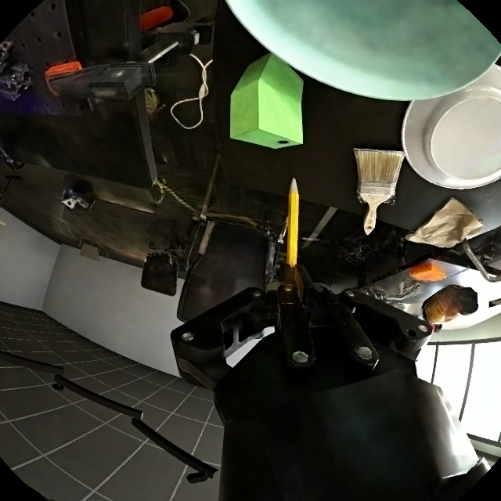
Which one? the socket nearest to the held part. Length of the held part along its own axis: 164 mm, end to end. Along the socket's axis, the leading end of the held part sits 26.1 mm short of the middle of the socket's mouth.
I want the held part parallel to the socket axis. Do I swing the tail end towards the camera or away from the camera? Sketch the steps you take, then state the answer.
If it were straight, the held part would be seen about 83° from end-on
It's seen about 78° from end-on
Its tail end leans 83 - 78 = 5° towards the camera, so its leading end points away from the camera
=> away
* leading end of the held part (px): (293, 175)
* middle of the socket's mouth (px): (282, 142)
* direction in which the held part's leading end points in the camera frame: [0.02, -0.99, -0.12]
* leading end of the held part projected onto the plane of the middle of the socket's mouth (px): (293, 142)
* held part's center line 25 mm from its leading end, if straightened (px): (293, 207)
